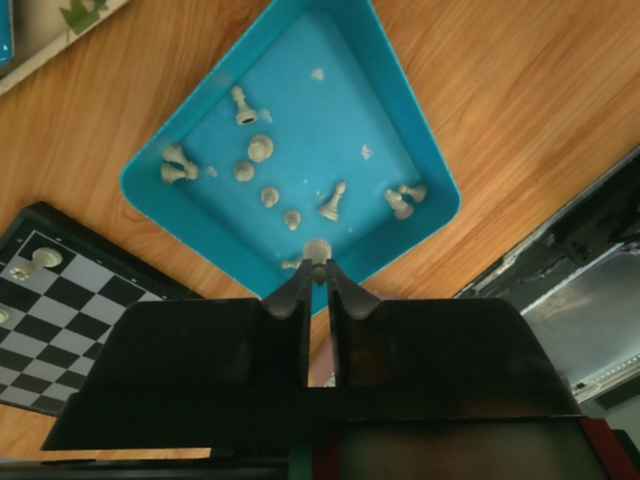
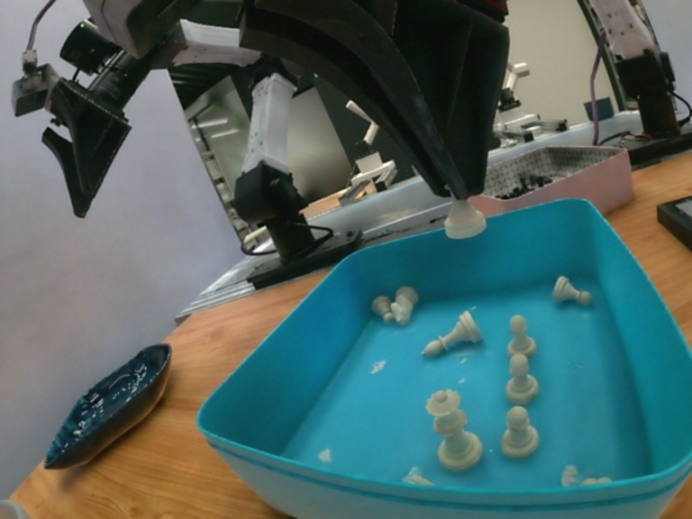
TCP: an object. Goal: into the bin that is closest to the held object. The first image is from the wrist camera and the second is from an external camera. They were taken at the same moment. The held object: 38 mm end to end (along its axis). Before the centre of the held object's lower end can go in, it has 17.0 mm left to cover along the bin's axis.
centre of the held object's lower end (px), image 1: (316, 250)
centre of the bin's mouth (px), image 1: (310, 200)
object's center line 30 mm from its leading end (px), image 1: (319, 277)
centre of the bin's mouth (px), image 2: (432, 294)
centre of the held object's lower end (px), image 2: (466, 230)
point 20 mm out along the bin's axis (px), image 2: (418, 255)
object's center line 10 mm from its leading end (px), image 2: (461, 210)
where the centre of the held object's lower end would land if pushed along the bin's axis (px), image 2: (475, 261)
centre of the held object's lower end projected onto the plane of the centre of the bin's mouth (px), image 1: (314, 238)
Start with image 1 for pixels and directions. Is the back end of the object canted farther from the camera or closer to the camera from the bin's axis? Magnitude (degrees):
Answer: farther, 0.6°
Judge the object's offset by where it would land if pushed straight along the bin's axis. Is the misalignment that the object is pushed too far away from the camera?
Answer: Yes
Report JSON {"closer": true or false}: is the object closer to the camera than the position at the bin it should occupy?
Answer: {"closer": false}
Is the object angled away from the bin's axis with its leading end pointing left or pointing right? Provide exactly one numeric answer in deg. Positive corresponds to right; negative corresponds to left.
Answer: 4.1
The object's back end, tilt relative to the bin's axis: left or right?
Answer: left
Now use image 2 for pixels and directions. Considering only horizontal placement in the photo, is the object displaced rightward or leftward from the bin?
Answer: It's displaced rightward.
